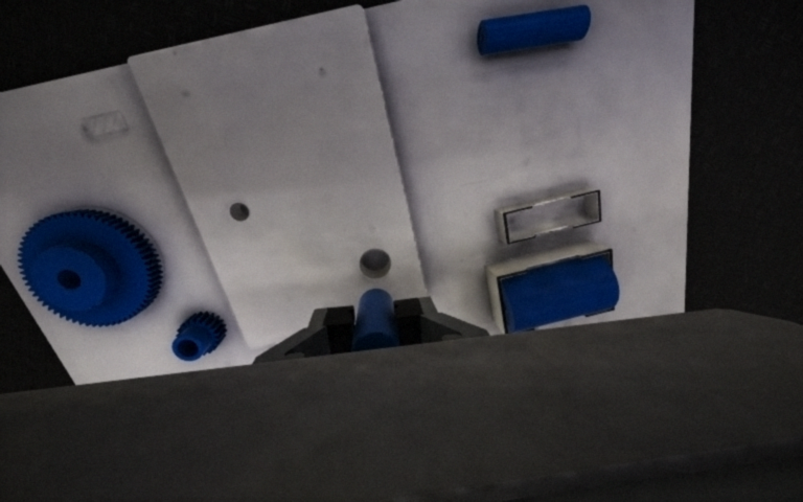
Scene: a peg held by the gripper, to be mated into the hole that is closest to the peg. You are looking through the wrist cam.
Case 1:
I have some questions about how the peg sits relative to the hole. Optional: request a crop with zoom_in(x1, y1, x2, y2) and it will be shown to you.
zoom_in(300, 210, 490, 400)
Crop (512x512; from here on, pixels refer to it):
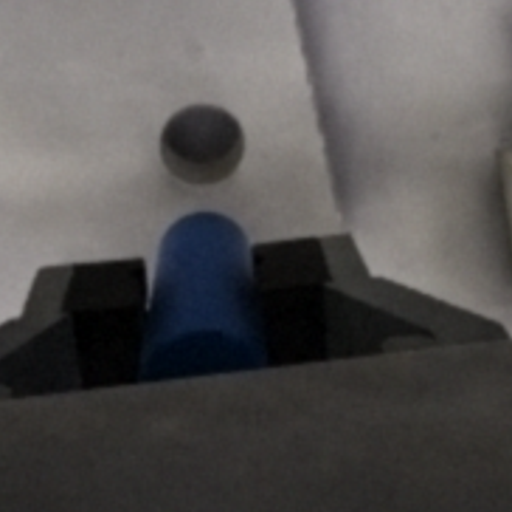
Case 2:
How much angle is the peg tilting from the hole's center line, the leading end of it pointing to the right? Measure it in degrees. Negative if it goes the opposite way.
1
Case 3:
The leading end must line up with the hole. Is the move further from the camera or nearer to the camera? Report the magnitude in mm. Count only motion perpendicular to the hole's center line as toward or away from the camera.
10.0 mm nearer
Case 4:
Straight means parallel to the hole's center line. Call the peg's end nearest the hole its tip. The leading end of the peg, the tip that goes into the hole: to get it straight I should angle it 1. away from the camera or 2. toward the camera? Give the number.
2
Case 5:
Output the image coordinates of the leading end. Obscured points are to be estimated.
(204, 256)
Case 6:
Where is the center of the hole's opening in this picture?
(202, 145)
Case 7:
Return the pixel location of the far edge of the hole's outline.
(203, 185)
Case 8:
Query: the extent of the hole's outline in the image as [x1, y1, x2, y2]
[160, 105, 243, 184]
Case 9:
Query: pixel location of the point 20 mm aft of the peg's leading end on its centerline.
(204, 301)
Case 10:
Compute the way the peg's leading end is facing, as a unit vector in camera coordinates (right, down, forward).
[-0.07, -0.17, 0.98]
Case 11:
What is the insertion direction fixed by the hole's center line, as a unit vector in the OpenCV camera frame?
[-0.09, -0.28, 0.96]
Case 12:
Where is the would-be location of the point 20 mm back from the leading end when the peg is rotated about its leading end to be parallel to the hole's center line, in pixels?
(206, 314)
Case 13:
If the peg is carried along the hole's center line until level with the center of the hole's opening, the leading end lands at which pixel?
(203, 192)
